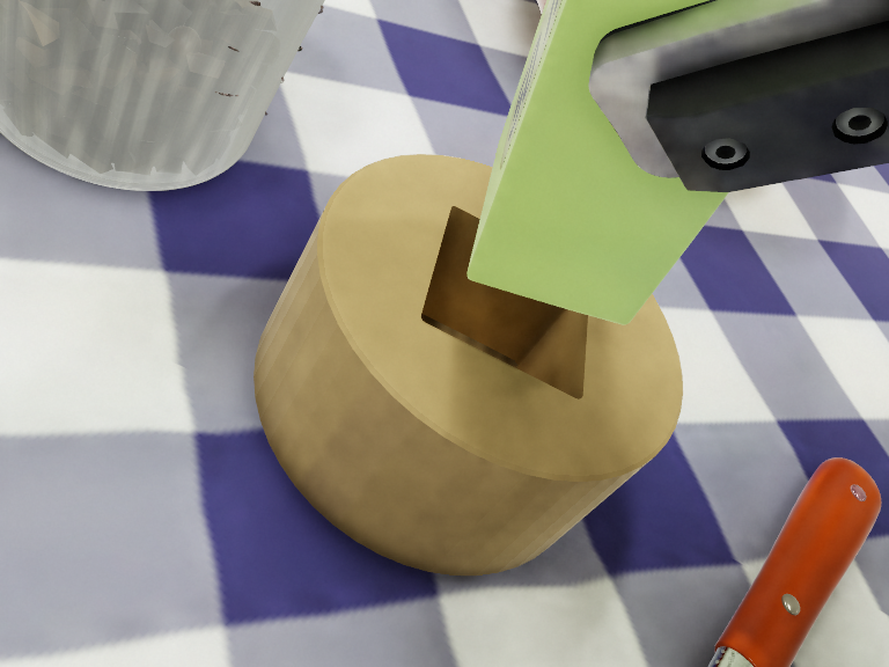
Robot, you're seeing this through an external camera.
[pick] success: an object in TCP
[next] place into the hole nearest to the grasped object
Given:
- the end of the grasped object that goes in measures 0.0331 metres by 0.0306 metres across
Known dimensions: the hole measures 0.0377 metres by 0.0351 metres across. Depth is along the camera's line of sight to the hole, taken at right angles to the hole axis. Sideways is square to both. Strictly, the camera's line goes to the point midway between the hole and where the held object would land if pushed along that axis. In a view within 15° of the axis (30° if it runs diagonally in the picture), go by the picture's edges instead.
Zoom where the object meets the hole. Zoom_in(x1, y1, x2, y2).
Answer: zoom_in(290, 30, 770, 510)
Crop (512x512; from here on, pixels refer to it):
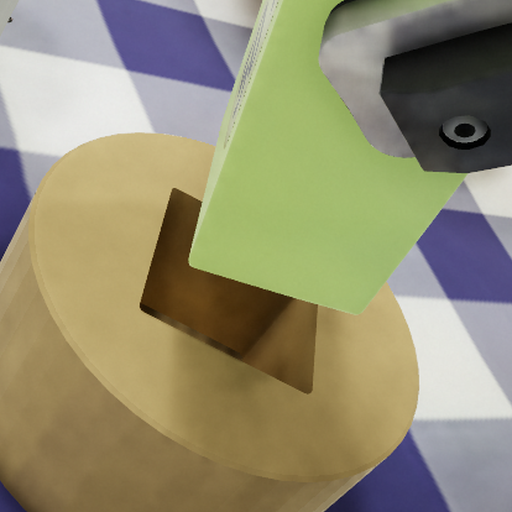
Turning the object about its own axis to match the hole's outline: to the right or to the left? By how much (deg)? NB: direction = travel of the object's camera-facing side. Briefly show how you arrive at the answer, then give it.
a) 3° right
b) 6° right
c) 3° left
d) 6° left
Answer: Across its leading end, its midline runs from (205, 200) to (364, 244)
Matched to the hole, that would run from (206, 196) to (364, 248)
So it's rolled about 3° to the right
Answer: c
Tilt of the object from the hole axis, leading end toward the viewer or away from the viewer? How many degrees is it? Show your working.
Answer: If it were straight, the object would be seen about 57° from end-on
It's seen about 36° from end-on
Its top leans 57 - 36 = 21° toward the viewer, so its leading end points away from the viewer
Answer: 21° away
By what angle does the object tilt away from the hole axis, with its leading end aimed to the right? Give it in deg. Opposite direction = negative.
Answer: 6
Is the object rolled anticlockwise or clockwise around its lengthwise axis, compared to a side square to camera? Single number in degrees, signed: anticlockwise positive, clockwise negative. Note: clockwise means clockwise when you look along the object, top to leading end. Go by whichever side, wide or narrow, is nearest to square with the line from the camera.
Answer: 14
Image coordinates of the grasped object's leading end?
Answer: (285, 222)
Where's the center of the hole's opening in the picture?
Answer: (238, 285)
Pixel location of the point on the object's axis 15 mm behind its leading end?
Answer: (310, 174)
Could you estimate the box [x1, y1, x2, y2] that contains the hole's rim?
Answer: [137, 186, 322, 396]
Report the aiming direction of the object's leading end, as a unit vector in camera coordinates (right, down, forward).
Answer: [-0.16, 0.43, 0.89]
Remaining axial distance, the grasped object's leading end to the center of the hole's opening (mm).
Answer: 17.8 mm
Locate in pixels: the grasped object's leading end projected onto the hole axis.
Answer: (287, 222)
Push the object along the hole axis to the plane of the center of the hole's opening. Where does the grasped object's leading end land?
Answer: (236, 285)
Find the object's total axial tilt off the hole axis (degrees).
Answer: 23
